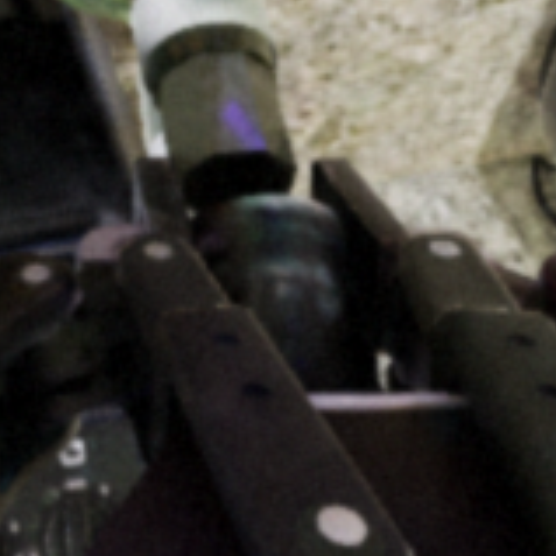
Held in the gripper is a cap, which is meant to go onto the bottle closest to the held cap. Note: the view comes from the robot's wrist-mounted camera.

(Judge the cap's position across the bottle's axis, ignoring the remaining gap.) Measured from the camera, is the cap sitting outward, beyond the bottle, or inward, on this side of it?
Inward

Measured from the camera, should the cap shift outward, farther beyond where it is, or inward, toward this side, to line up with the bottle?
Outward

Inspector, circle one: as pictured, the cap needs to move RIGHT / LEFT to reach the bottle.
Left

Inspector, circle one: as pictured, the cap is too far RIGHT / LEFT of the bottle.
Right
